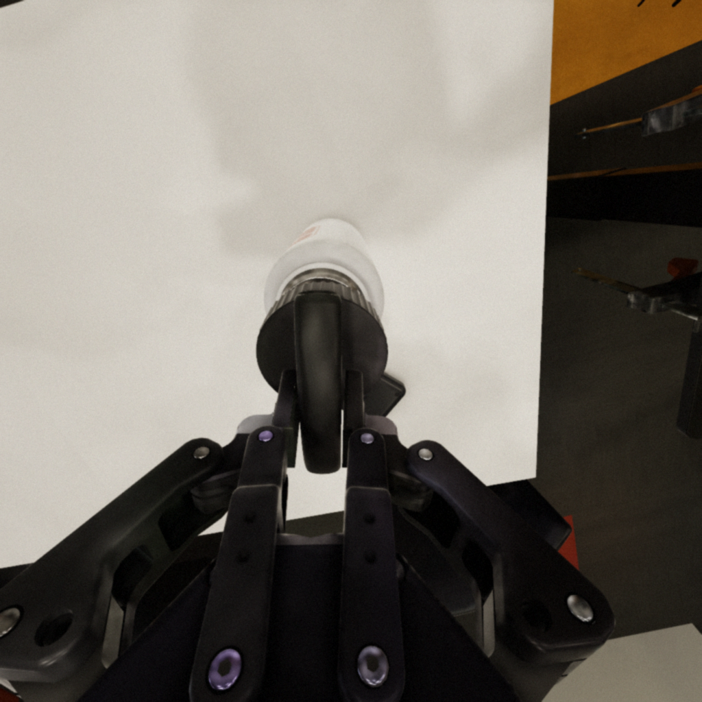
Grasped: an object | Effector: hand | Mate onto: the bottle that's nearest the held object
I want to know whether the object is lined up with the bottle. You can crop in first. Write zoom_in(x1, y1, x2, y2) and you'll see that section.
zoom_in(260, 220, 470, 430)
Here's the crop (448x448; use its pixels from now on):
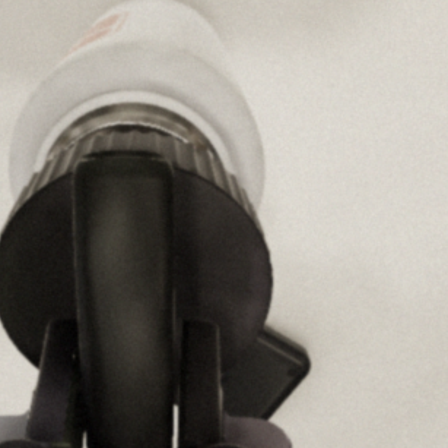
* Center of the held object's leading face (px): [136, 251]
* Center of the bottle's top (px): [131, 213]
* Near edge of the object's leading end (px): [153, 130]
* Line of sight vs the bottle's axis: 21°
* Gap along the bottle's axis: 26.8 mm
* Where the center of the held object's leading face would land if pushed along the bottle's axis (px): [140, 215]
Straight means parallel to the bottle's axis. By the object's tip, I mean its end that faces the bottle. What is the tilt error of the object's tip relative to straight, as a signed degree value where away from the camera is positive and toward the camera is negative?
-4°
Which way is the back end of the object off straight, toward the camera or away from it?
Away from the camera, by 4°.
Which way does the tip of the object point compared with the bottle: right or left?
Left
